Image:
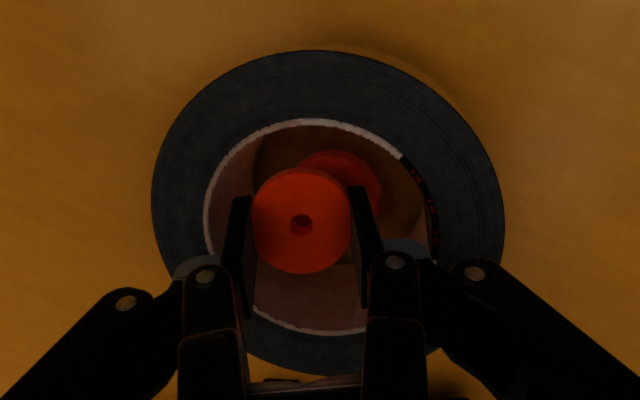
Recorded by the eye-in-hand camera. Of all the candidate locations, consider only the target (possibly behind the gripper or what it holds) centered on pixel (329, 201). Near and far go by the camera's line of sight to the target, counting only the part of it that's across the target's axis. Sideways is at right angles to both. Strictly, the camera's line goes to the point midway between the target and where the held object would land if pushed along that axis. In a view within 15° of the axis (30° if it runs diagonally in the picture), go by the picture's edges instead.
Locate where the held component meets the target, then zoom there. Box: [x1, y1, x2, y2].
[190, 110, 420, 340]
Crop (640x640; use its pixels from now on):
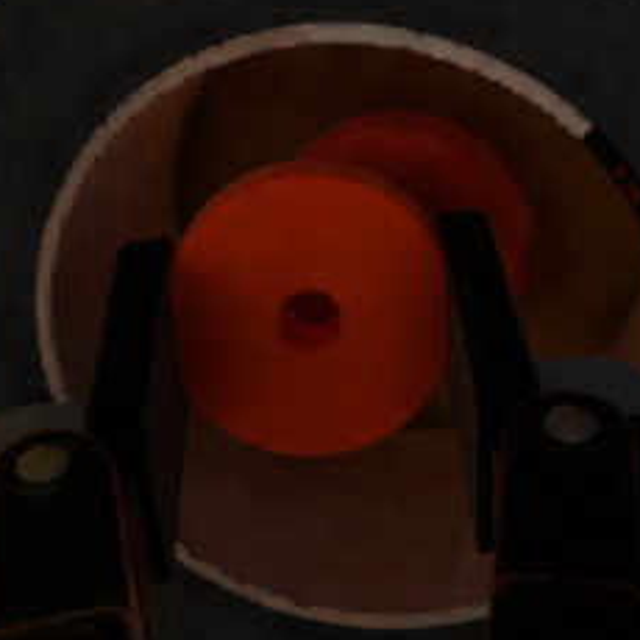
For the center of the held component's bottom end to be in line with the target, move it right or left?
Right
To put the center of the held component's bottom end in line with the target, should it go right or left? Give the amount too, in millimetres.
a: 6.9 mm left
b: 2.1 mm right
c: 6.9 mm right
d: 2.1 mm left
c
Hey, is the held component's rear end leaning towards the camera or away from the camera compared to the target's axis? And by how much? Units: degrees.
Towards, 10.3°
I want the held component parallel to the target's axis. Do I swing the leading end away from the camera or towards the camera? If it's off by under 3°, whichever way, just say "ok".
Towards
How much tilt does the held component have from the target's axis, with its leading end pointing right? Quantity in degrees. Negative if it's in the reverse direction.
-8.3
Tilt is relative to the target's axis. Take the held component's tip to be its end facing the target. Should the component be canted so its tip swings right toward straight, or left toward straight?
Right
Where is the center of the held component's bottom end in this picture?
(311, 295)
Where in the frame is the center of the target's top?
(389, 253)
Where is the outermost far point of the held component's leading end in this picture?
(259, 416)
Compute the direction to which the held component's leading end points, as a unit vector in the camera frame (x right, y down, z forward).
[-0.03, -0.27, 0.96]
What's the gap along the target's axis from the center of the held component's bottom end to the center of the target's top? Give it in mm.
16.4 mm
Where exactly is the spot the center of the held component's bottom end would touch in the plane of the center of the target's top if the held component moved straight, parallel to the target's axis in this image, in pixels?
(336, 248)
